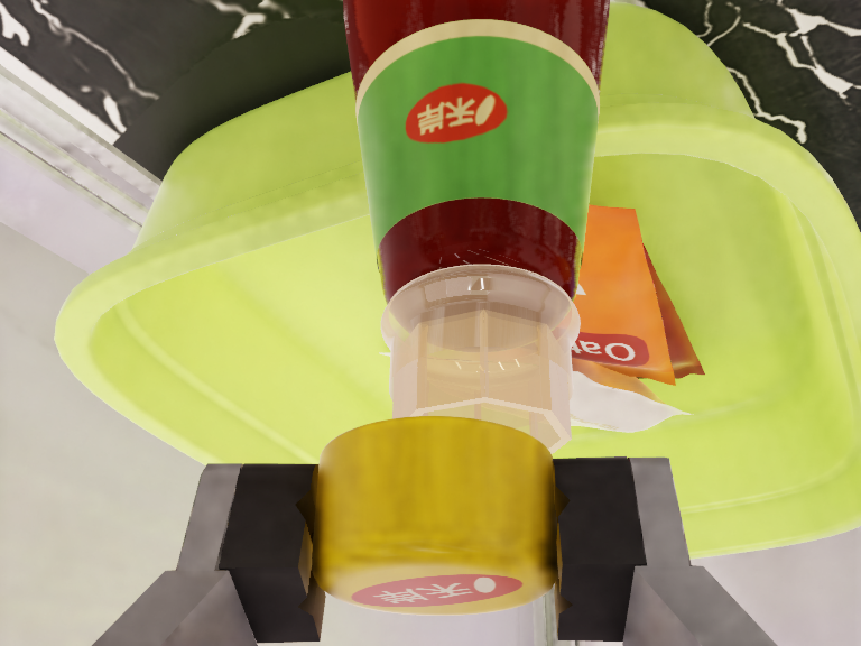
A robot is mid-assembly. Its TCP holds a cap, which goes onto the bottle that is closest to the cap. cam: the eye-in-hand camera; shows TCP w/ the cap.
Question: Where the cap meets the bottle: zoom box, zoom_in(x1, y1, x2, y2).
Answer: zoom_in(150, 136, 660, 646)
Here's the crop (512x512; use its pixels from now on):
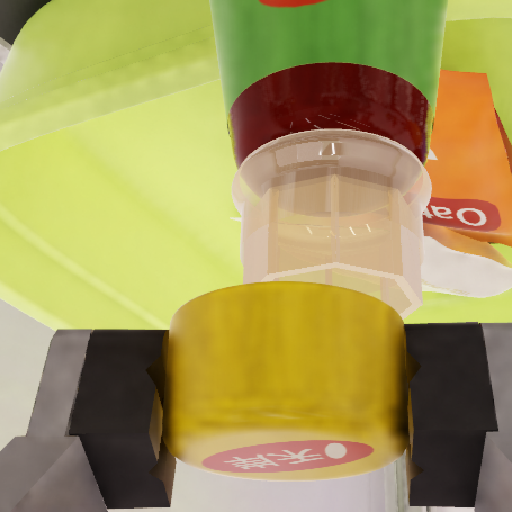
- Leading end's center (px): [287, 328]
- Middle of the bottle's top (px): [333, 303]
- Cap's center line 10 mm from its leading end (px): [286, 402]
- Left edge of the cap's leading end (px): [170, 328]
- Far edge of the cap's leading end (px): [289, 368]
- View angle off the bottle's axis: 65°
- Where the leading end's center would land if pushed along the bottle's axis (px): [287, 281]
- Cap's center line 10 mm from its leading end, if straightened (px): [286, 401]
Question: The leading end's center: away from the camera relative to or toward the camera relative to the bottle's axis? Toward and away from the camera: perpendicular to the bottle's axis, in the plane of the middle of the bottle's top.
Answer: Toward
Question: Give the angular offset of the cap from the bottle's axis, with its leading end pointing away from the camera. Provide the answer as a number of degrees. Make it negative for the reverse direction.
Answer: -1
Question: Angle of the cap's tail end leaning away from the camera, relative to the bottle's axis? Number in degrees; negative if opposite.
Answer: 1
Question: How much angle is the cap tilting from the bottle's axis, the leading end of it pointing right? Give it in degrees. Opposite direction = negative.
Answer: 0
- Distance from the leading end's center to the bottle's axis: 0.95 cm
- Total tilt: 1°
